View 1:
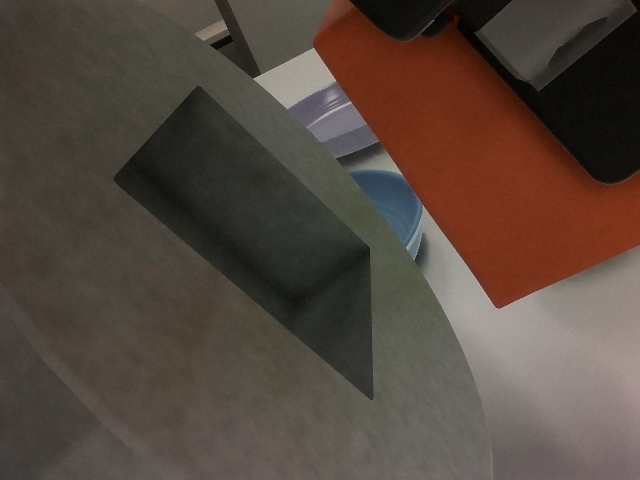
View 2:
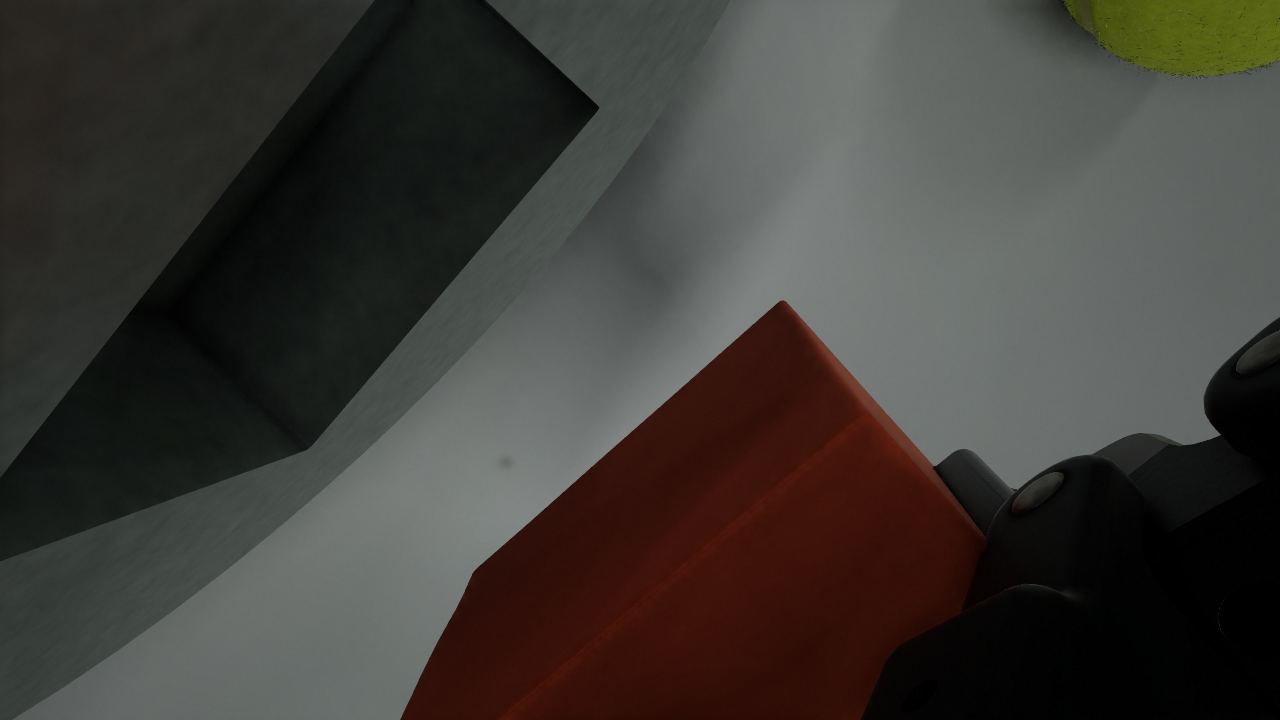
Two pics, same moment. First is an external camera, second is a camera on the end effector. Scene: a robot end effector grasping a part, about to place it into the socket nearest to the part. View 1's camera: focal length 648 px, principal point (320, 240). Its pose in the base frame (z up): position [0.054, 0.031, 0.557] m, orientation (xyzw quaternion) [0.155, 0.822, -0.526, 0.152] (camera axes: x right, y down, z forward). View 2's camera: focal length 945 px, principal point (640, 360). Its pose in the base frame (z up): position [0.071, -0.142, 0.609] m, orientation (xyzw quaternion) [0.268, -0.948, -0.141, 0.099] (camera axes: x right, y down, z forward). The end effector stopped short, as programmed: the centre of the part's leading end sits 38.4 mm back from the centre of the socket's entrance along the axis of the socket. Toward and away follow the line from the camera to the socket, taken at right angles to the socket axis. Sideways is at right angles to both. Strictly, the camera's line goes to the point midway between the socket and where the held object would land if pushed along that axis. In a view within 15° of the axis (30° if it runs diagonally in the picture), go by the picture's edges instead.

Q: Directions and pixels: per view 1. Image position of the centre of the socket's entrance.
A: (274, 222)
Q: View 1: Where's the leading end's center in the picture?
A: (412, 125)
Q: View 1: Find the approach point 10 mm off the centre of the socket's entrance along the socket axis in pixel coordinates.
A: (304, 195)
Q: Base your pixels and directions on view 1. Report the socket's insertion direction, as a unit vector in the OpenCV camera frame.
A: [-0.71, 0.61, 0.36]
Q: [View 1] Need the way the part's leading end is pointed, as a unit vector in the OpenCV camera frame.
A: [-0.80, 0.45, 0.39]
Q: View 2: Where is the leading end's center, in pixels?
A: (604, 517)
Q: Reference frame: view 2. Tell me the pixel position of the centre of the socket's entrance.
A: (344, 287)
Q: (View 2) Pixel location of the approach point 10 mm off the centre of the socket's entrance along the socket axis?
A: (409, 349)
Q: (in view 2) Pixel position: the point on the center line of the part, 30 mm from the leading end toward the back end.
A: (778, 697)
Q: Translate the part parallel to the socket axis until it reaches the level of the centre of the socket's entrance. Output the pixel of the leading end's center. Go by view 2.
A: (361, 288)
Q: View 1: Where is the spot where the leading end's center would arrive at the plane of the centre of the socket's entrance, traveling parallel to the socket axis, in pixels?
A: (288, 235)
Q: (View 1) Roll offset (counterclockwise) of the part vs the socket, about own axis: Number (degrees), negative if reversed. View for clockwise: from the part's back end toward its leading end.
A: 1
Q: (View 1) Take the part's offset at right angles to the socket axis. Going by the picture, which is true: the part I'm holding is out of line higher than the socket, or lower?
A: lower
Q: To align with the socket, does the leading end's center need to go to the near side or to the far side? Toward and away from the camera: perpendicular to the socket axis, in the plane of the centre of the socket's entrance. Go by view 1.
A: near side
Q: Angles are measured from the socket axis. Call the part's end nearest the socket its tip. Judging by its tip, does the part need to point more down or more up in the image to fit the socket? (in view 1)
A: down
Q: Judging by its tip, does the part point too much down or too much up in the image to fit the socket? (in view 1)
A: up
